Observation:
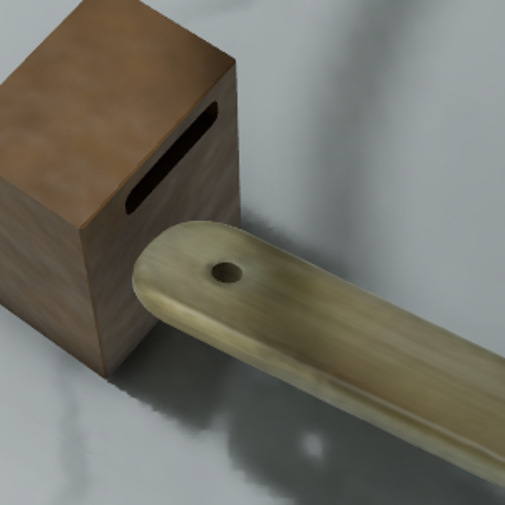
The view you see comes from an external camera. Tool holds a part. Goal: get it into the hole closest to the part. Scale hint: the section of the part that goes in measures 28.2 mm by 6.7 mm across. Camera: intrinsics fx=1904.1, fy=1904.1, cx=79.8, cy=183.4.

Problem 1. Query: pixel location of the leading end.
[150, 248]

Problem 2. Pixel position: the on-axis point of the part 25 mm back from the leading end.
[255, 301]

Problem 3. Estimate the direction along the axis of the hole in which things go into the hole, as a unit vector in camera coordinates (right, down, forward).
[-0.77, -0.51, 0.39]

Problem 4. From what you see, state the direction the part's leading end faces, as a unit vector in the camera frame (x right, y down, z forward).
[-0.80, -0.40, 0.45]

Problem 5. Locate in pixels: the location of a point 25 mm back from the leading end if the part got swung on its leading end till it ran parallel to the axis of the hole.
[250, 314]

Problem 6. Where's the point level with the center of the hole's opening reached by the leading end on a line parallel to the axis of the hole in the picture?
[126, 231]

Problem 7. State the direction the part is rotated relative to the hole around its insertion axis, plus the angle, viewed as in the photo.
clockwise, 19°

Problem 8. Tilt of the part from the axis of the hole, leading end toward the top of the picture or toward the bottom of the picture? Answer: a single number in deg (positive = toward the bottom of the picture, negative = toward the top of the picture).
6

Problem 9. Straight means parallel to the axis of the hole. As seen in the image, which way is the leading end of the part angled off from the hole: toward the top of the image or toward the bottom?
bottom

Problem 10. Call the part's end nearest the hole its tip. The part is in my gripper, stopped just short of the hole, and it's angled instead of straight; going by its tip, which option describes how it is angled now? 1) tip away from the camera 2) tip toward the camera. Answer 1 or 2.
1

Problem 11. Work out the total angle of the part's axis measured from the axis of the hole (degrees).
7

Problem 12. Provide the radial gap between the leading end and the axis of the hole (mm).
18
